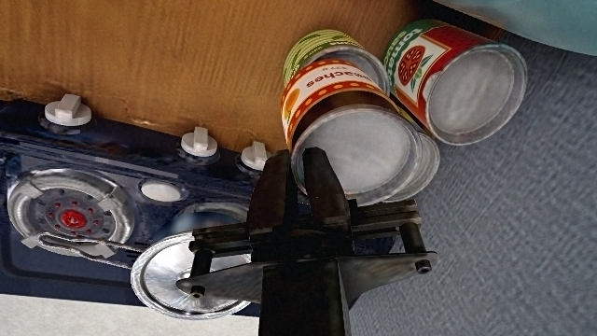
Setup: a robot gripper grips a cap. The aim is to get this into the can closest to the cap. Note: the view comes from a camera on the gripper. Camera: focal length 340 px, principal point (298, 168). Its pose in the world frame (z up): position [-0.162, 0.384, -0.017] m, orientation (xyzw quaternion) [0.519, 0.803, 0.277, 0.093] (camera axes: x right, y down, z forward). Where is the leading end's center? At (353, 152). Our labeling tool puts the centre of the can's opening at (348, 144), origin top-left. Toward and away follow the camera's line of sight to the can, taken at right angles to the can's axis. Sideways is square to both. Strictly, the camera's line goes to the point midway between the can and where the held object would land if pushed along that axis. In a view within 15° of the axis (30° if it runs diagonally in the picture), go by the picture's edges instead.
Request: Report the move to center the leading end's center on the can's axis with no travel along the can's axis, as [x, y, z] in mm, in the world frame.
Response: [0.2, -0.6, 0.0]

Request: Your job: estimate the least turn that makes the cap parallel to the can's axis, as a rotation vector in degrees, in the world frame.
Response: [-1, -10, 0]

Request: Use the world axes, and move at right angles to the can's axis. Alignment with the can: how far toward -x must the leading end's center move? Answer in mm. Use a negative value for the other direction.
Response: -0.2

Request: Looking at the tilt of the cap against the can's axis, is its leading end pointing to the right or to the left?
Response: Right

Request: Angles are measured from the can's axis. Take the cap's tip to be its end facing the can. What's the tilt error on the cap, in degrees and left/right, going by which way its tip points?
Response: 9° right

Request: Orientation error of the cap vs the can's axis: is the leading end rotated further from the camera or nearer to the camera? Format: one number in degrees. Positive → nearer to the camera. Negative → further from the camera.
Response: 5

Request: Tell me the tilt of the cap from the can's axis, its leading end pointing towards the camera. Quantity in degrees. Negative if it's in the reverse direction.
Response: 5

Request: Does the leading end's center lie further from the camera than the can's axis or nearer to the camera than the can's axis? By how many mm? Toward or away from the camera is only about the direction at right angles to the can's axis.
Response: 0.4 mm further

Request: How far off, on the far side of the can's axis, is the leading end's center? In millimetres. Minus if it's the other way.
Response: 0.4
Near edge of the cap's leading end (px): (329, 110)
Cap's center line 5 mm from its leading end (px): (355, 159)
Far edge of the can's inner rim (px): (368, 183)
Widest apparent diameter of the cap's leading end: 116 px
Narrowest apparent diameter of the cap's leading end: 87 px
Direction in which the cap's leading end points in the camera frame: [-0.04, -0.66, 0.75]
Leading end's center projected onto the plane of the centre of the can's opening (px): (349, 144)
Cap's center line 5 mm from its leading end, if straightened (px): (356, 157)
